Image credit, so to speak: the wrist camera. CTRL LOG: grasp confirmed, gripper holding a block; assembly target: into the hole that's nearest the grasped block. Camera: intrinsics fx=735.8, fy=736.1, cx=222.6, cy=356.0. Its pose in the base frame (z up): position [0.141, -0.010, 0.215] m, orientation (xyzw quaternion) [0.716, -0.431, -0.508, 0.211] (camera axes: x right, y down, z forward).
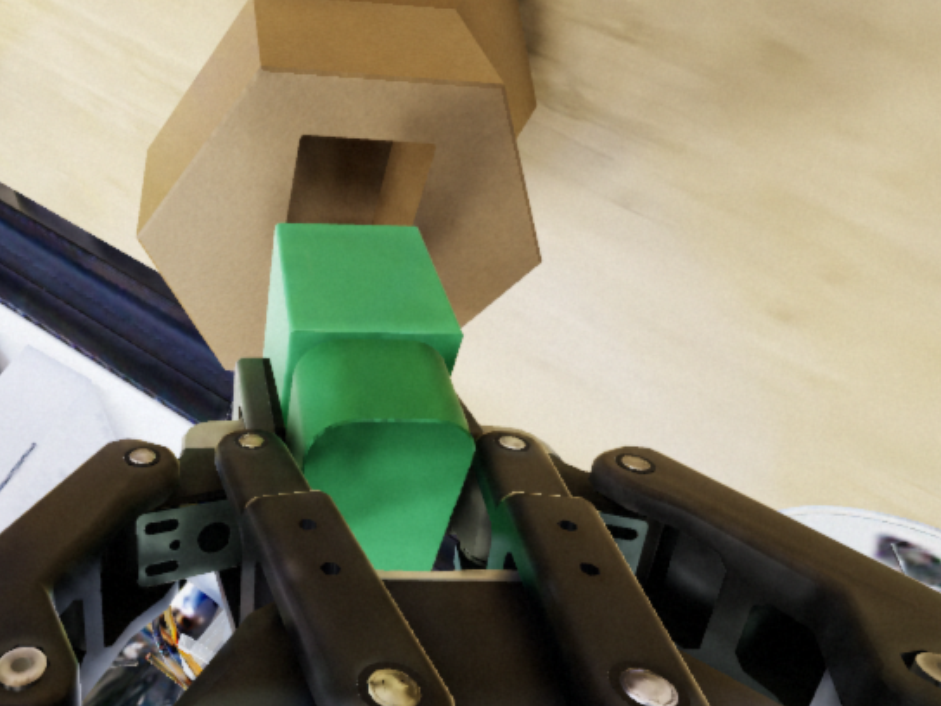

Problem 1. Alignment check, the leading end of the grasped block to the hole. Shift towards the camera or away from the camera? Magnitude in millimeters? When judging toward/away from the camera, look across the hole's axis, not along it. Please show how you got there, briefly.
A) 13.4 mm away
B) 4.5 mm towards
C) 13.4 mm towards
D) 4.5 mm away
Leading end at [328, 338], hole at [342, 251]
Gap along the axis ≈ 27.0 mm
Pushed straight in, it lands at [317, 270]
Its miss has a component of 13.4 px away from the camera
Scale that way ≈ 2.99 px/mm
Offset = 13.4 / 2.99 = 4.5 mm
So: B
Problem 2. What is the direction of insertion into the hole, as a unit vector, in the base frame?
[-0.37, 0.48, -0.79]
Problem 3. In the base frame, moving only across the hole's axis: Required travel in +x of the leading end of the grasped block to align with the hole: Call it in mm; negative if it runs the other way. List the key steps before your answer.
Move right ≈ 7.4 mm, along [0.33, -0.73, -0.60]
Move away from the camera ≈ -4.5 mm, along [-0.87, -0.49, 0.11]
x: 7.4 × 0.33 + -4.5 × -0.87 = 6.4 mm
So: 6.4
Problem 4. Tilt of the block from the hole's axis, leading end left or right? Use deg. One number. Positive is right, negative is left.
-1
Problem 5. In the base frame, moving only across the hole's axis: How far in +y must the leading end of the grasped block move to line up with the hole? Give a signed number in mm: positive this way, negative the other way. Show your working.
Move right ≈ 7.4 mm, along [0.33, -0.73, -0.60]
Move away from the camera ≈ -4.5 mm, along [-0.87, -0.49, 0.11]
y: 7.4 × -0.73 + -4.5 × -0.49 = -3.2 mm
So: -3.2
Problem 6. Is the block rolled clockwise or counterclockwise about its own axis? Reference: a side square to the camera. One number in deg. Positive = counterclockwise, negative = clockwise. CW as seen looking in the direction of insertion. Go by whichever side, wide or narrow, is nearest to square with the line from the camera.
-16
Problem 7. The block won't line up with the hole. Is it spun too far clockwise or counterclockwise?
It's spun 2° too far counterclockwise.
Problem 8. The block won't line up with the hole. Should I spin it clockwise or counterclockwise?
Spin it 2° clockwise.
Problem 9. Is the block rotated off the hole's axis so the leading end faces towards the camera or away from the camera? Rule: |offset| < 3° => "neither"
away
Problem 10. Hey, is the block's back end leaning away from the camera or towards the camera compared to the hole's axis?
towards
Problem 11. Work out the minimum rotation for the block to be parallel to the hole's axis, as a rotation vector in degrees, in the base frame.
[0, -4, -2]
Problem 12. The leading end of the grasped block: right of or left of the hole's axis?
left
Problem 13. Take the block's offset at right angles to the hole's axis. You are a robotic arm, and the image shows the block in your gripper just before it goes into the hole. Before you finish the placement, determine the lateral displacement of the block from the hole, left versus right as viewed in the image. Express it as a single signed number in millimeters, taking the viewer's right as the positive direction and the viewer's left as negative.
-7.4 mm
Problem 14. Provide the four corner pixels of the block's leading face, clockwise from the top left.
[275, 222], [419, 225], [371, 430], [256, 428]
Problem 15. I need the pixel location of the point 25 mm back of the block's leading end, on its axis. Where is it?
[343, 410]
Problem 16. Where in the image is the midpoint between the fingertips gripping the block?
[334, 400]
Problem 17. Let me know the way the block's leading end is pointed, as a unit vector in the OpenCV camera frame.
[-0.01, -0.64, 0.77]
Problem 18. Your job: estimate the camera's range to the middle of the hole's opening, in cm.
19.8 cm
